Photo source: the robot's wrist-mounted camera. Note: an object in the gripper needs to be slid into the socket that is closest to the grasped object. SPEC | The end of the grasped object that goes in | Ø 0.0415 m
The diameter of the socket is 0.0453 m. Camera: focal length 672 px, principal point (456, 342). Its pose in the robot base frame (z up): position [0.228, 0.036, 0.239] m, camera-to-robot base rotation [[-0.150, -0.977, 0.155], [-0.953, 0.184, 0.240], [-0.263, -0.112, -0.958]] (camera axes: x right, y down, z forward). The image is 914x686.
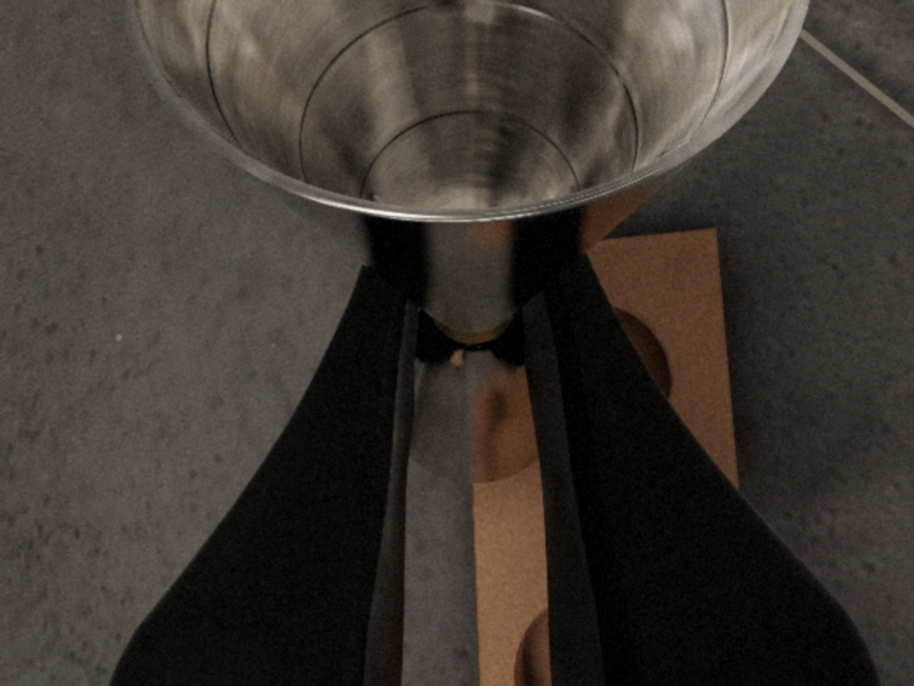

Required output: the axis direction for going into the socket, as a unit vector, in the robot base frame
[0.00, 0.00, -1.00]
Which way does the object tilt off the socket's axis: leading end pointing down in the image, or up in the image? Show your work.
Leading end at (474, 390)
50 mm back along its center line: (472, 300)
If it were straight, that would be at (398, 376)
The difference has a component of 76.3 px up in the image
At about 6.38 px/mm, that's 76.3 / 6.38 = 12.0 mm
Its back end leans asin(12.0 / 50) = 14° that way, so its leading end points down in the image
So: down
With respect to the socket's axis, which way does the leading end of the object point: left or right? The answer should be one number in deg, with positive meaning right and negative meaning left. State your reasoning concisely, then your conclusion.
Leading end at (474, 390)
50 mm back along its center line: (472, 300)
If it were straight, that would be at (398, 376)
The difference has a component of 68.7 px right
At about 6.15 px/mm, that's 68.7 / 6.15 = 11.2 mm
Its back end leans asin(11.2 / 50) = 13° that way, so its leading end points left
So: -13
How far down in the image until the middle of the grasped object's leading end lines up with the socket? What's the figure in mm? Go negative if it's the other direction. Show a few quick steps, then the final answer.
Leading end at (474, 390), socket at (583, 378)
Gap along the axis ≈ 33.9 mm
Pushed straight in, it lands at (504, 396)
Its miss has a component of 16.6 px down in the image
Scale that way ≈ 3.7 px/mm
Offset = 16.6 / 3.7 = 4.5 mm
So: -4.5
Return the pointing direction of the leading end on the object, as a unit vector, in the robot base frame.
[-0.20, 0.26, -0.94]
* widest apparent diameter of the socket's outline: 172 px
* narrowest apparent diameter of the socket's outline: 169 px
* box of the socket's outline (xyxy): [500, 295, 672, 464]
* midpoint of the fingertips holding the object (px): (471, 236)
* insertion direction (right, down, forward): [0.26, 0.11, 0.96]
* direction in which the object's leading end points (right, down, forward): [0.03, 0.35, 0.94]
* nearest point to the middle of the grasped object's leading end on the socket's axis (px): (571, 368)
